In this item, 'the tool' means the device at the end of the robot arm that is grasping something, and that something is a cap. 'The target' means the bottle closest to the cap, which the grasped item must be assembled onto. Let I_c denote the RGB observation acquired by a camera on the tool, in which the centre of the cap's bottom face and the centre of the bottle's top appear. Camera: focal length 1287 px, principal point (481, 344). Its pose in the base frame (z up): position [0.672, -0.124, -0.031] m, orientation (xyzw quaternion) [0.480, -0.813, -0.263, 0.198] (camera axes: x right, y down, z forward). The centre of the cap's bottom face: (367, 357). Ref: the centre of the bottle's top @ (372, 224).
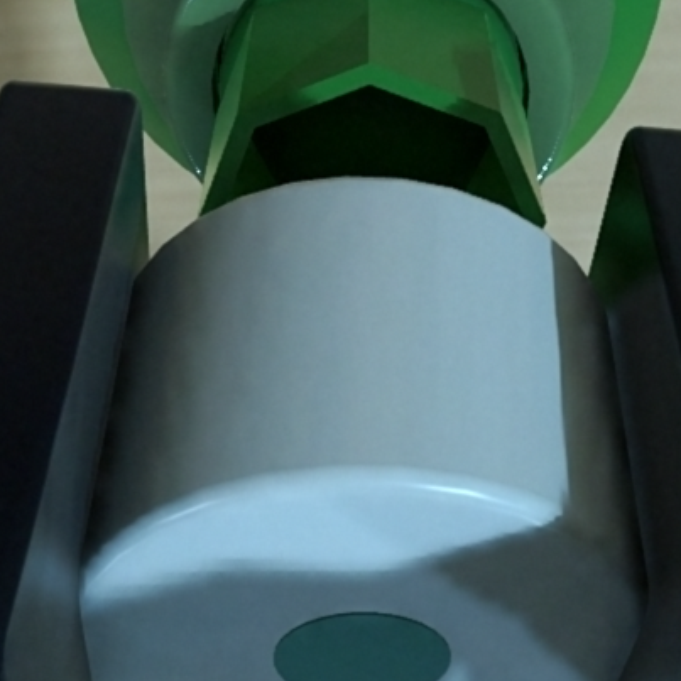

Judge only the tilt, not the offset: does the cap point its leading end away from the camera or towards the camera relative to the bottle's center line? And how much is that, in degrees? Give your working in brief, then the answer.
If it were straight, the cap would be seen about 39° from end-on
It's seen about 48° from end-on
Its tail end leans 48 - 39 = 9° away from the camera, so its leading end points towards the camera
So: 9° towards
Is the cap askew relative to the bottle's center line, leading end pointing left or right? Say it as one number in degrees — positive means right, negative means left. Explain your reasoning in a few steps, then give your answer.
Leading end at (367, 357)
20 mm back along its center line: (362, 648)
If it were straight, that would be at (367, 610)
The difference has a component of 5.1 px left
At about 19.97 px/mm, that's 5.1 / 19.97 = 0.3 mm
Its tail end leans asin(0.3 / 20) = 1° that way, so its leading end points right
So: 1
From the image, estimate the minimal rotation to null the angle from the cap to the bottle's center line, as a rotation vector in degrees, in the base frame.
[5, 8, 0]
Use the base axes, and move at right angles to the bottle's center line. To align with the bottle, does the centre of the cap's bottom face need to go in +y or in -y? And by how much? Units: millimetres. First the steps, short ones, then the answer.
Move right ≈ 0.3 mm, along [-0.51, -0.86, 0.00]
Move away from the camera ≈ 0.1 mm, along [-0.86, 0.51, 0.00]
y: 0.3 × -0.86 + 0.1 × 0.51 = -0.2 mm
So: 0.2 mm -y
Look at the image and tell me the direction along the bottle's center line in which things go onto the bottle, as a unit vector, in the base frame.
[0.00, 0.00, -1.00]
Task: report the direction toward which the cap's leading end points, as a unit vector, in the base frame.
[0.13, -0.09, -0.99]
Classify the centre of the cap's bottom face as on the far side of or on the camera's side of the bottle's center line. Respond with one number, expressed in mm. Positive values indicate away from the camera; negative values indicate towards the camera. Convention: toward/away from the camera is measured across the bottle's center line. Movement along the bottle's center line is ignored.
-0.1
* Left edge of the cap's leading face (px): (119, 355)
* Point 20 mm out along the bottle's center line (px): (373, 409)
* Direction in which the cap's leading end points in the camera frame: [-0.05, -0.74, 0.67]
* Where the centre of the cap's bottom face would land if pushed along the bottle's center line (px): (367, 223)
